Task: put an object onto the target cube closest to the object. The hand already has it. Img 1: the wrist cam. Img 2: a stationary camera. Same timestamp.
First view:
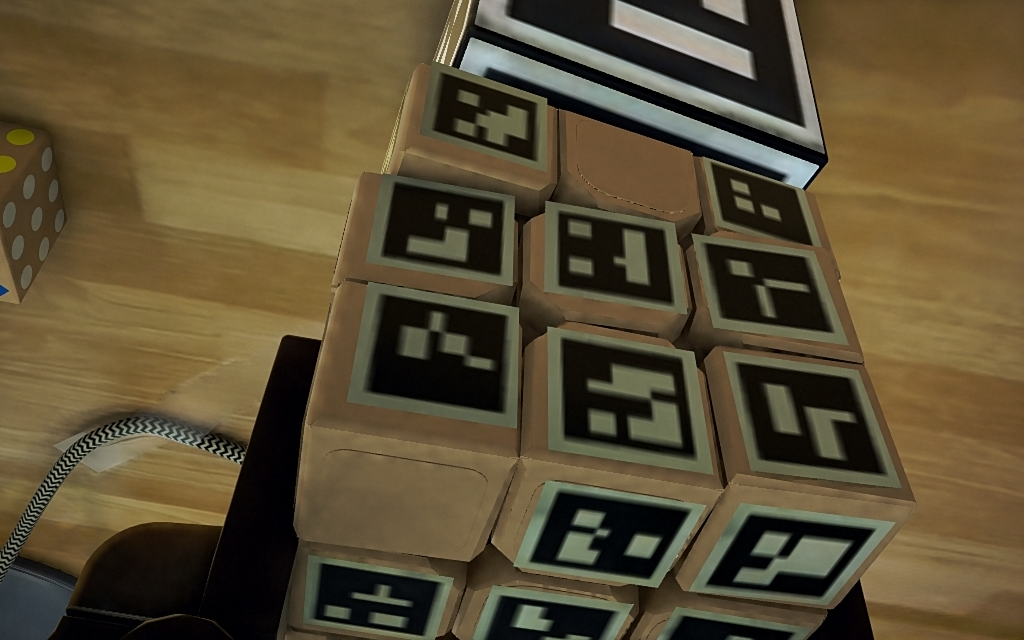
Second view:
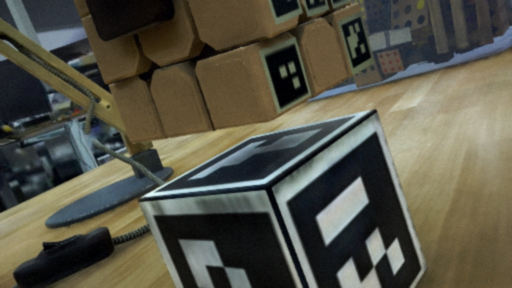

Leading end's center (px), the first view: [553, 276]
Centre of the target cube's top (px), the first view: [578, 231]
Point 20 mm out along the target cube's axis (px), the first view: [572, 323]
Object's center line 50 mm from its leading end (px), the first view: [540, 574]
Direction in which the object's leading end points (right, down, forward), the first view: [0.06, -0.70, 0.71]
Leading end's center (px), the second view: [255, 104]
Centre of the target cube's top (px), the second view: [256, 153]
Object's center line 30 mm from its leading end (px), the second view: [224, 6]
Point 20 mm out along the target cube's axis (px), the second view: [233, 92]
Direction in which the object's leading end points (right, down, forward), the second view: [0.30, 0.93, 0.22]
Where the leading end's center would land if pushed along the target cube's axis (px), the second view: [270, 147]
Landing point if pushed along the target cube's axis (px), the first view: [558, 212]
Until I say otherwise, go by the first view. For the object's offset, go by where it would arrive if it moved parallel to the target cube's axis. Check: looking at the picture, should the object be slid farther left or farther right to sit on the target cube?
Farther right
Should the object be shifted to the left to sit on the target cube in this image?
No
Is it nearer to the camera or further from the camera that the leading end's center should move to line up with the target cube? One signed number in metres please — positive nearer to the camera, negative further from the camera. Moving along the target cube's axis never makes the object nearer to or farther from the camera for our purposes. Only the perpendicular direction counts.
-0.0038
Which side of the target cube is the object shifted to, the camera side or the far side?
The camera side, 3.8 mm.
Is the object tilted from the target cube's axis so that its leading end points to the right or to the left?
Left
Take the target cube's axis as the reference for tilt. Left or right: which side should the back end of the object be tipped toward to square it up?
Left
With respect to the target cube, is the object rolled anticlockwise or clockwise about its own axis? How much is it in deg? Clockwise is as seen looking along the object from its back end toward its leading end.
Anticlockwise, 1.2°
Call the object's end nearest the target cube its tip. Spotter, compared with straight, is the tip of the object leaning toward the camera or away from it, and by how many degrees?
Away from the camera, 3.8°
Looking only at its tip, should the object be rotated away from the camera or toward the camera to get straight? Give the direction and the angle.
Toward the camera, 3.8°
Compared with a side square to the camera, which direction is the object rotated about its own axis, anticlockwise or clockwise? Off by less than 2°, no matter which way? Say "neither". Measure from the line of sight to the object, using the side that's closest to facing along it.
Clockwise
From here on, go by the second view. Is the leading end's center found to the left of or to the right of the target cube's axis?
Right
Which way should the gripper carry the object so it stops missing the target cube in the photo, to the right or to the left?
It should carry it to the left.
